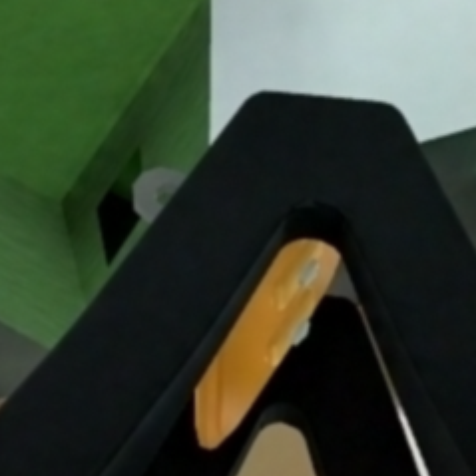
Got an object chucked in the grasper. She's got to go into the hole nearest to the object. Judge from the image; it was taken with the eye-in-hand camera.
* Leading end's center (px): x=139, y=216
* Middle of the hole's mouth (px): x=122, y=209
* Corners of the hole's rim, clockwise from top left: x=139, y=144, x=146, y=210, x=107, y=268, x=96, y=207
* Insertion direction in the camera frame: [-0.86, -0.47, 0.22]
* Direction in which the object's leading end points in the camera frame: [-0.84, -0.45, 0.30]
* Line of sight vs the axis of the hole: 74 degrees
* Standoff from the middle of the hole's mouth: 4.8 mm
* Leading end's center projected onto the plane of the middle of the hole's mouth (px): x=102, y=196
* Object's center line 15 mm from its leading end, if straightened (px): x=261, y=281
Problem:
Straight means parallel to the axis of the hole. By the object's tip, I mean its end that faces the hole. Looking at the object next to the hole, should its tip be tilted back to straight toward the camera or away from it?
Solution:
Its tip should be tilted back toward the camera.
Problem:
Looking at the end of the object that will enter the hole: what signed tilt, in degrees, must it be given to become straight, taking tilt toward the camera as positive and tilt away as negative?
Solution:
5°
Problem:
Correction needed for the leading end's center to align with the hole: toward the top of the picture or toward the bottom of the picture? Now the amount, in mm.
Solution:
0.2 mm down
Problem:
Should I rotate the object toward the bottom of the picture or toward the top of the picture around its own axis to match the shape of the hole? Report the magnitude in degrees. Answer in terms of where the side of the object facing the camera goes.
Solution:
8 degrees down
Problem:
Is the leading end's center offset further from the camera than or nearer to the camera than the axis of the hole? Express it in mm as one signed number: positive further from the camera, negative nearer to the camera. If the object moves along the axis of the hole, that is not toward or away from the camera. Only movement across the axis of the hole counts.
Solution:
-9.7
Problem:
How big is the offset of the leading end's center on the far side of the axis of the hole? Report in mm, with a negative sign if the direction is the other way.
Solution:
-9.7
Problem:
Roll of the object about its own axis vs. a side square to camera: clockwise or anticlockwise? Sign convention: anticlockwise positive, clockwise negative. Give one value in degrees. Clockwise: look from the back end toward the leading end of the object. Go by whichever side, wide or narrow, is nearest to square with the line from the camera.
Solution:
-28
